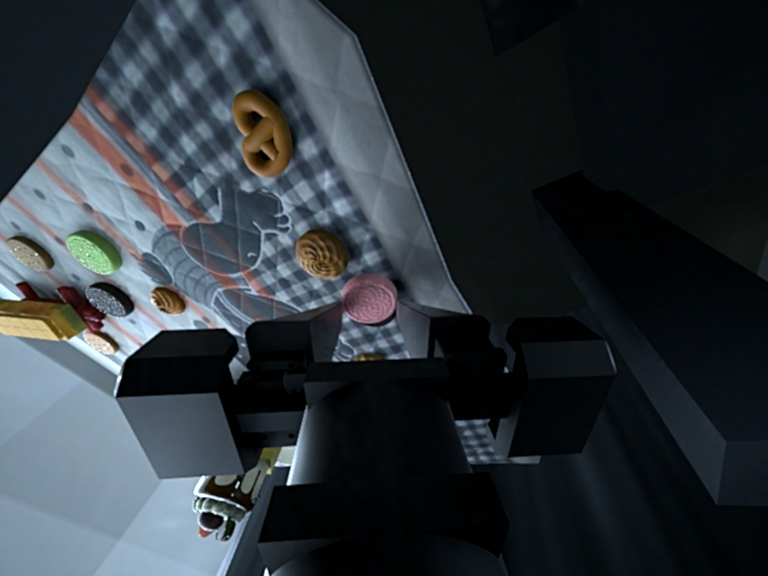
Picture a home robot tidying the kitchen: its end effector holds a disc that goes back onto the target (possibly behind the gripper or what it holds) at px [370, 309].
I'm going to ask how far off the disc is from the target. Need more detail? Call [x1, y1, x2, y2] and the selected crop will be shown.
[280, 220, 430, 370]
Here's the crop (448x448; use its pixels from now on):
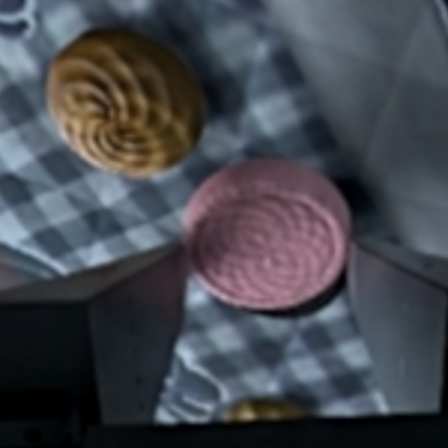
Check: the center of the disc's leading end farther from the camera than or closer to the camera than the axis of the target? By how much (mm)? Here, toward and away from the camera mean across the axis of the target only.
20.4 mm closer
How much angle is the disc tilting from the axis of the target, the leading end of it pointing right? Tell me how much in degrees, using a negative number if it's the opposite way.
-13.9
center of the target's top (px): x=269, y=266
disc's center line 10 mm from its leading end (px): x=267, y=250
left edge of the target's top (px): x=196, y=240
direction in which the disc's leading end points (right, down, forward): [-0.06, -0.60, 0.80]
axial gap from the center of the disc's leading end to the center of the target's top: 7.7 mm
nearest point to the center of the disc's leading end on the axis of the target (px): x=262, y=286
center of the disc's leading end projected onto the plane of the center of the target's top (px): x=274, y=204
